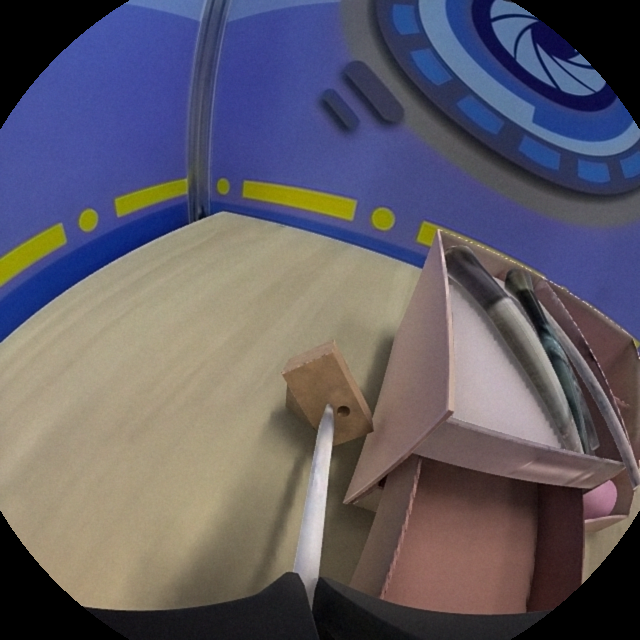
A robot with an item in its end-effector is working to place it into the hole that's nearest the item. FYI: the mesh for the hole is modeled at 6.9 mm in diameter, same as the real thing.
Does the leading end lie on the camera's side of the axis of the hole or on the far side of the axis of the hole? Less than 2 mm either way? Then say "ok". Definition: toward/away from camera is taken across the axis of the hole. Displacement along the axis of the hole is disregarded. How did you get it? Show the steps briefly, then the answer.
Leading end at [329, 406], hole at [343, 411]
Gap along the axis ≈ 1.1 mm
Pushed straight in, it lands at [329, 405]
Its miss has a component of 5.3 px towards the camera
Scale that way ≈ 1.7 px/mm
Offset = 5.3 / 1.7 = 3.1 mm
So: Camera's side
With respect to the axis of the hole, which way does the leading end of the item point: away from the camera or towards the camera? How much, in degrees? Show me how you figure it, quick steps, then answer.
If it were straight, the item would be seen about 32° from end-on
It's seen about 39° from end-on
Its back end leans 39 - 32 = 7° away from the camera, so its leading end points towards the camera
So: 7° towards
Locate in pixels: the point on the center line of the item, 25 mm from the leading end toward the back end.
[324, 443]
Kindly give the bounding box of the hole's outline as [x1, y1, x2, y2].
[336, 405, 350, 417]
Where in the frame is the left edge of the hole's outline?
[336, 411]
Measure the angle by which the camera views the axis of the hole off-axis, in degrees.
33
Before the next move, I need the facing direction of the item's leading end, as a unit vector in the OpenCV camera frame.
[0.11, -0.33, 0.94]
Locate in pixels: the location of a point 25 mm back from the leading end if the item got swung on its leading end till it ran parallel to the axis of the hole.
[325, 438]
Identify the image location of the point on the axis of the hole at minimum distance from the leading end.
[343, 412]
